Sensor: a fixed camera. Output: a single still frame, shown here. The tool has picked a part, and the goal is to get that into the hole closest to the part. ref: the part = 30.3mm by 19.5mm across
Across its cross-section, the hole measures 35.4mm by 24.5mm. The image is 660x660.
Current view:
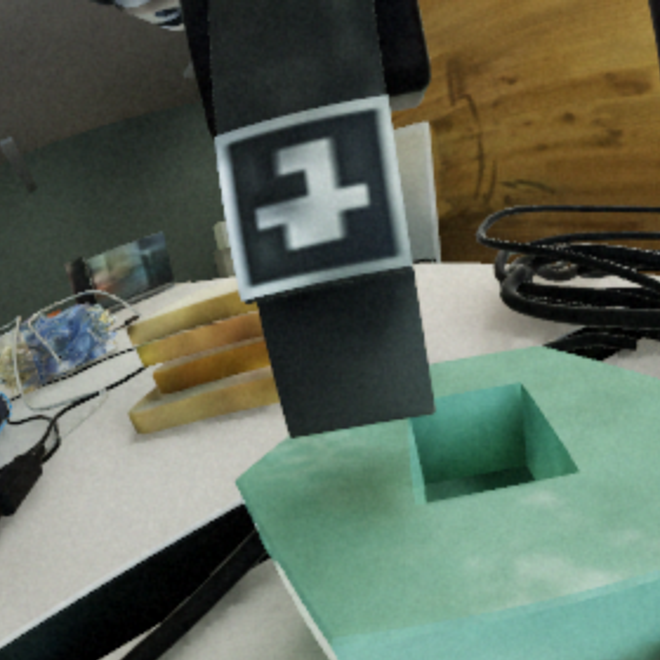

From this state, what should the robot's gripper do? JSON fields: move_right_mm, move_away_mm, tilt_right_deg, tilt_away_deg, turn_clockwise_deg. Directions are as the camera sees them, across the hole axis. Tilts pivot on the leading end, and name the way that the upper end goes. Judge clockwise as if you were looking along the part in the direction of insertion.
{"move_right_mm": 16.6, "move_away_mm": 7.1, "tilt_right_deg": -1, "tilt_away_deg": -6, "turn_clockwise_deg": -1}
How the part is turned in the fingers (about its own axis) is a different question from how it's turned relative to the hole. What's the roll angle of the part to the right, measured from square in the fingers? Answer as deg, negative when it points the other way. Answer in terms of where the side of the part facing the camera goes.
+3
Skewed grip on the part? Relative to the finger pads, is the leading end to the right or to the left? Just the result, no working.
left
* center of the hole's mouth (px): (478, 431)
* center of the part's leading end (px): (367, 403)
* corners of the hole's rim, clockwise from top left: (405, 403), (521, 382), (581, 472), (414, 505)
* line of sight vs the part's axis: 74 deg
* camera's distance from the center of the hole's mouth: 8.0 cm
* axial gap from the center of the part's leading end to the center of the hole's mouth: 12.1 mm
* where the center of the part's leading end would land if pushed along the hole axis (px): (384, 471)
